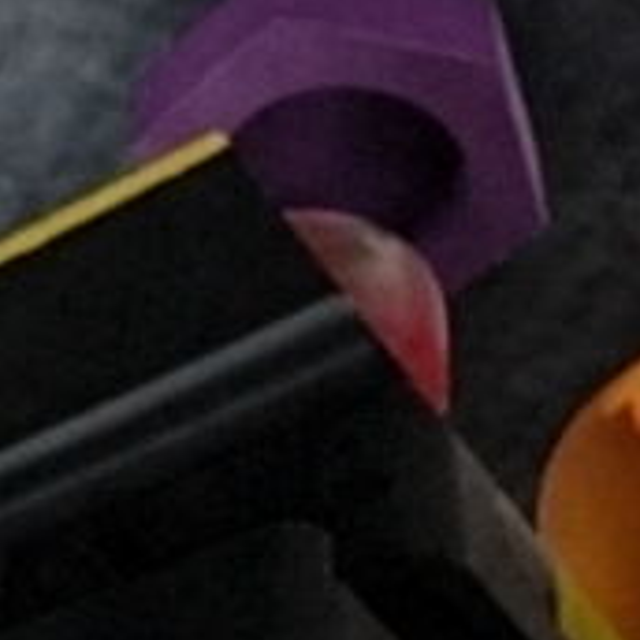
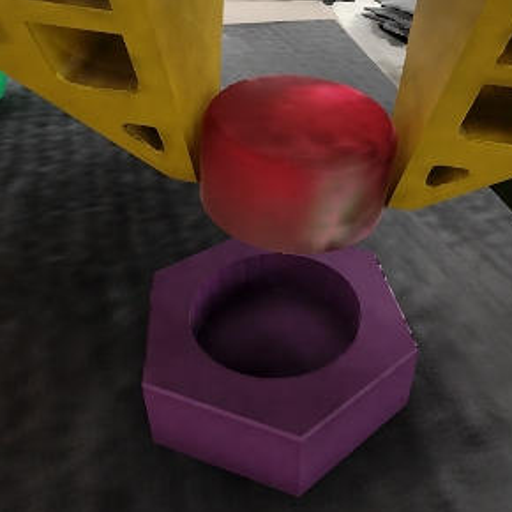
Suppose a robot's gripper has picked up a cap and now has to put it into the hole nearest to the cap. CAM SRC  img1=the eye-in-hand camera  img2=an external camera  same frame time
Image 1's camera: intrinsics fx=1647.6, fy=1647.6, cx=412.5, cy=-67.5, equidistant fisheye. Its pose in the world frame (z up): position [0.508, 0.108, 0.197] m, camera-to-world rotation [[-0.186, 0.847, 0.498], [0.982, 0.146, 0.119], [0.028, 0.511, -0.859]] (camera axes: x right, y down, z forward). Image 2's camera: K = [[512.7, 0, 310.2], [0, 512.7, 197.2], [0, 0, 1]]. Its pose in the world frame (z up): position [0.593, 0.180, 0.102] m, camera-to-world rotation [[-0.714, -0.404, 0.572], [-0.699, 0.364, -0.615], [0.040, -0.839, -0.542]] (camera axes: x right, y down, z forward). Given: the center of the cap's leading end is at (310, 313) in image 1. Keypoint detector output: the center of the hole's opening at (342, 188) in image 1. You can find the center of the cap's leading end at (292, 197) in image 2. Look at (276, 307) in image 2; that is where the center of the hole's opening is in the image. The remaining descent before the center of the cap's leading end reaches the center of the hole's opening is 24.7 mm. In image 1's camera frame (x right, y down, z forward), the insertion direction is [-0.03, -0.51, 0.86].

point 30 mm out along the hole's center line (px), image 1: (341, 347)
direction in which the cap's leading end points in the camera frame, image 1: [-0.03, -0.42, 0.91]
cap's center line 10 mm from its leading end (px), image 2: (298, 149)
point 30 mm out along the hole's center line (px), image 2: (276, 178)
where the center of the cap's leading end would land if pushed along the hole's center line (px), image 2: (290, 298)
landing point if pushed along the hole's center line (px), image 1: (314, 185)

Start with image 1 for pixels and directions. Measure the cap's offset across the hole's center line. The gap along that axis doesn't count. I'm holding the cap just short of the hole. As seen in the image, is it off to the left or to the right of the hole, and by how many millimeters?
To the left, 3.7 mm

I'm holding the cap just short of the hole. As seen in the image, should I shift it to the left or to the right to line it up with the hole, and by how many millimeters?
To the right, 3.7 mm

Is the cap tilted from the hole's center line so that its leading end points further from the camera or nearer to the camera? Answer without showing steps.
further

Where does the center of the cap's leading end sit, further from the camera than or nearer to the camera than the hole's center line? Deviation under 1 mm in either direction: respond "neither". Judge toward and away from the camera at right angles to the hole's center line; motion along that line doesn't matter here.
neither

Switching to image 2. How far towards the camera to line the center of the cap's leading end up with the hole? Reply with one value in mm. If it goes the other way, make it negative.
2.6

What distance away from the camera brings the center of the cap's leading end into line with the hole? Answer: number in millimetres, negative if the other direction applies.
-2.6

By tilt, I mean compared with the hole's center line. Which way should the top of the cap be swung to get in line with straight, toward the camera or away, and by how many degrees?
Away from the camera, 3°

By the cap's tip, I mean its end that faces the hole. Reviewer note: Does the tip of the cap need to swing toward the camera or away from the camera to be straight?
The tip needs to swing 3° toward the camera.
